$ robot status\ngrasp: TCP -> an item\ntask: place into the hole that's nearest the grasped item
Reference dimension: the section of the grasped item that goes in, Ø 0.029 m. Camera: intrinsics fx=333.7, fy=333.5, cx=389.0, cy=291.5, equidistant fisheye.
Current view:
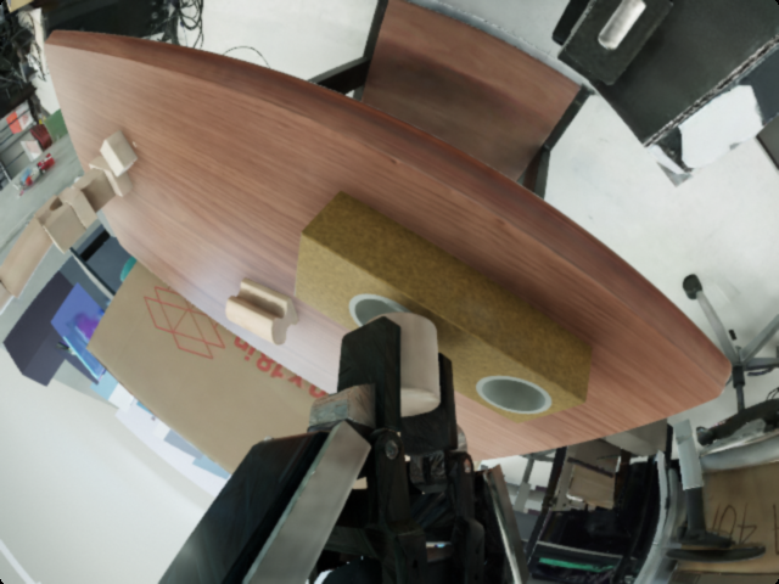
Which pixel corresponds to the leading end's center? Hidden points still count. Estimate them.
[399, 332]
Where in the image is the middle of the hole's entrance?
[387, 324]
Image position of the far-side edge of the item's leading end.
[391, 350]
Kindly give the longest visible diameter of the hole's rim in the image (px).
73 px
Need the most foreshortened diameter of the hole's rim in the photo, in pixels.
35 px
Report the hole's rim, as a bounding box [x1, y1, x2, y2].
[354, 299, 421, 346]
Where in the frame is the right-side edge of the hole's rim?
[419, 341]
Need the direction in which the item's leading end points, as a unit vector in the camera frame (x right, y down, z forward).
[0.02, -0.78, 0.63]
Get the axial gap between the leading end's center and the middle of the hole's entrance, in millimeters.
7 mm
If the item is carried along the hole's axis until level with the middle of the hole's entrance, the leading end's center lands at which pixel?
[406, 319]
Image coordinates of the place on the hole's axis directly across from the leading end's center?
[380, 336]
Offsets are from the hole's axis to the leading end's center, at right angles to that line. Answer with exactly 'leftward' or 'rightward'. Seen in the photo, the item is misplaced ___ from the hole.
rightward
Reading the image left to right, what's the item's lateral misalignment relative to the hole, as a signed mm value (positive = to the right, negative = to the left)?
+6 mm
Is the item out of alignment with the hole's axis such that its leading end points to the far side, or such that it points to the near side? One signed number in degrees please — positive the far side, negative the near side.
7
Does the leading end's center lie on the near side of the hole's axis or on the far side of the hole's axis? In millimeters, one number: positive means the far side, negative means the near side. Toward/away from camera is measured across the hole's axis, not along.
-11
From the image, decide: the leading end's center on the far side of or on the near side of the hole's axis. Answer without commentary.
near side
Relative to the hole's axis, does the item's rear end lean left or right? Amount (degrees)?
right, 23°
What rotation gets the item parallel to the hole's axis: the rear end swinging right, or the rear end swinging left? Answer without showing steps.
left
